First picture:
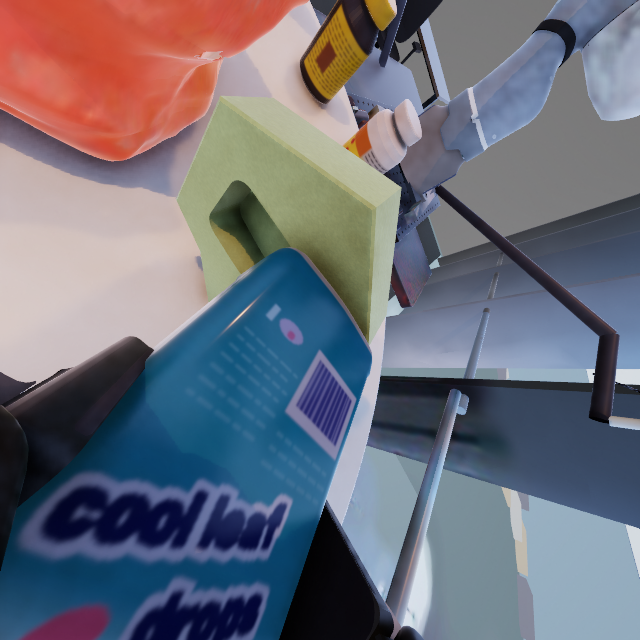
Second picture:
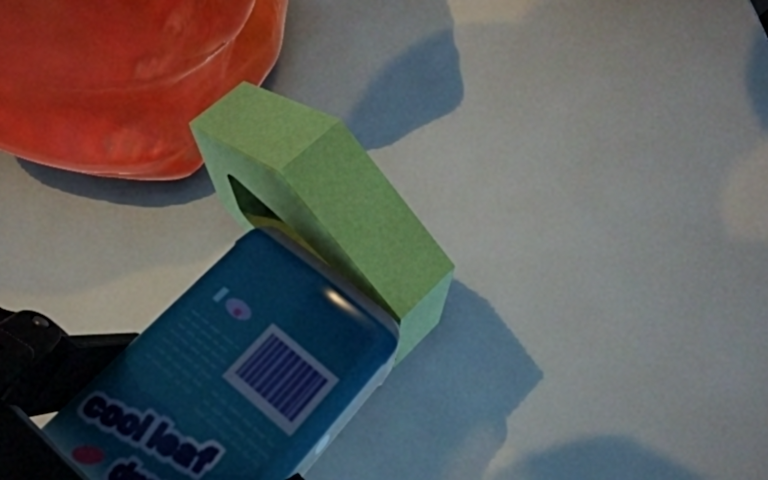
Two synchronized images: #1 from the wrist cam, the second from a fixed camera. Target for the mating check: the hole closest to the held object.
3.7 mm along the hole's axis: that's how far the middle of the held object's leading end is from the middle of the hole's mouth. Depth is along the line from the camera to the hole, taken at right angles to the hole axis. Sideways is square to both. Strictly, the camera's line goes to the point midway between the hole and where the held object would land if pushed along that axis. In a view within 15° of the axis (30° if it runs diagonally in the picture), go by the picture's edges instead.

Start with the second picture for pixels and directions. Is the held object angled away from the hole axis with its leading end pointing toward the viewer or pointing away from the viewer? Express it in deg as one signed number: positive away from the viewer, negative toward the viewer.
6

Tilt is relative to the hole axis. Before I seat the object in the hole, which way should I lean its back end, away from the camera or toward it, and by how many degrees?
Away from the camera, by 6 degrees.

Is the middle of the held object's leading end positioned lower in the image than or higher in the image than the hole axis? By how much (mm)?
lower, 17.1 mm

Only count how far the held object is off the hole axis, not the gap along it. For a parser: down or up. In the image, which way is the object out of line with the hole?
down

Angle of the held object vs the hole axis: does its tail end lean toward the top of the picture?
no

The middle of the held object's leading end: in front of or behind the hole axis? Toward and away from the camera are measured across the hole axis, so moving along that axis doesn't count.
in front
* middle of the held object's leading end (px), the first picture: (315, 311)
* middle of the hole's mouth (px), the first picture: (267, 271)
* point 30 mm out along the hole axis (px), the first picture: (213, 309)
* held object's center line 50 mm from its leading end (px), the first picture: (239, 425)
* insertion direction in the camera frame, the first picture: [0.51, -0.59, 0.62]
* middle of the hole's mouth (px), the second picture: (295, 252)
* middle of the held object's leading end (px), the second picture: (333, 287)
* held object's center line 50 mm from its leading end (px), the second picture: (219, 409)
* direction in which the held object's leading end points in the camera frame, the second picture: [0.63, -0.67, 0.40]
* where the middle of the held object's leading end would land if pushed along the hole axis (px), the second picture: (342, 280)
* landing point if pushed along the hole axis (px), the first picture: (320, 306)
